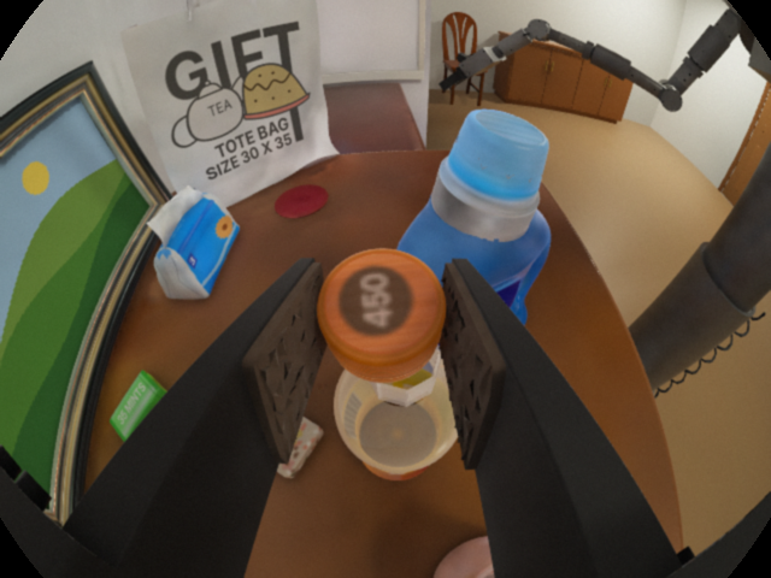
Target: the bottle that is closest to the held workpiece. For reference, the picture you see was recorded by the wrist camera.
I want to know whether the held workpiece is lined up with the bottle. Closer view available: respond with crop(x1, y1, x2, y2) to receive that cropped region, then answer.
crop(270, 250, 440, 420)
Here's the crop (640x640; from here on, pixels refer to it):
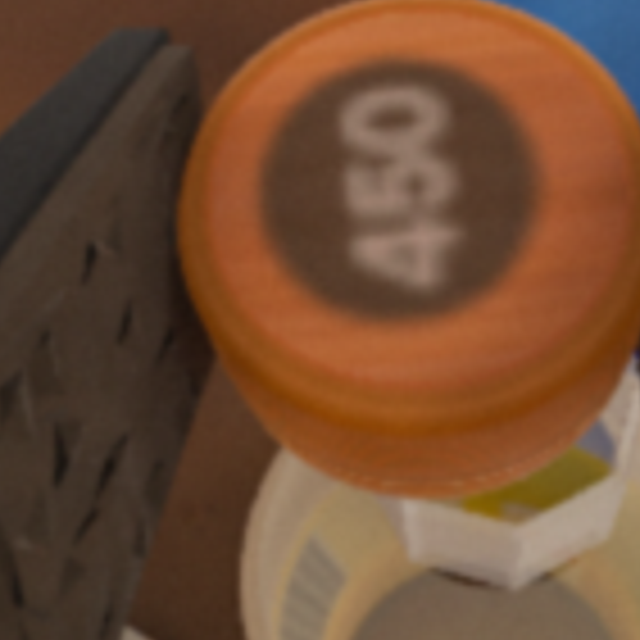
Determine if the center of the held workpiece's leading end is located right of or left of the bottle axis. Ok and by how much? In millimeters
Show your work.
Leading end at [428, 294], bottle at [501, 398]
Gap along the axis ≈ 16.3 mm
Pushed straight on, it lands at [434, 385]
Its miss has a component of 67.5 px left
Scale that way ≈ 11.44 px/mm
Offset = 67.5 / 11.44 = 5.9 mm
=> Left, 5.9 mm
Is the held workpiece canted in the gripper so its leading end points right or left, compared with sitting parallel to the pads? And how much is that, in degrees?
Right, 1°
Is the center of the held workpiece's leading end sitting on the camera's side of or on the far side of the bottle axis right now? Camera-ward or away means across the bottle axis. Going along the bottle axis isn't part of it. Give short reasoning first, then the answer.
Leading end at [428, 294], bottle at [501, 398]
Gap along the axis ≈ 16.3 mm
Pushed straight on, it lands at [434, 385]
Its miss has a component of 12.6 px away from the camera
Scale that way ≈ 10.3 px/mm
Offset = 12.6 / 10.3 = 1.2 mm
=> Far side
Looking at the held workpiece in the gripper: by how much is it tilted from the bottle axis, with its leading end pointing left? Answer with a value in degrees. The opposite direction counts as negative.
0
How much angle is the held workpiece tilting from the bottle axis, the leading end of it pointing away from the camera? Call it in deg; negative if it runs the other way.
9
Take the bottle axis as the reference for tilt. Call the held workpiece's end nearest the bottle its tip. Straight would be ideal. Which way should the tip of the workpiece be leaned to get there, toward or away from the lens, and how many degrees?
Toward the lens, 9°
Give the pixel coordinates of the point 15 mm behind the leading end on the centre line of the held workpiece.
[419, 209]
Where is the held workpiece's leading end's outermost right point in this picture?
[637, 291]
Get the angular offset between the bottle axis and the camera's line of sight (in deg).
25°
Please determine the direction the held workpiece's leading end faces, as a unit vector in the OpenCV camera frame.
[0.03, 0.48, 0.88]
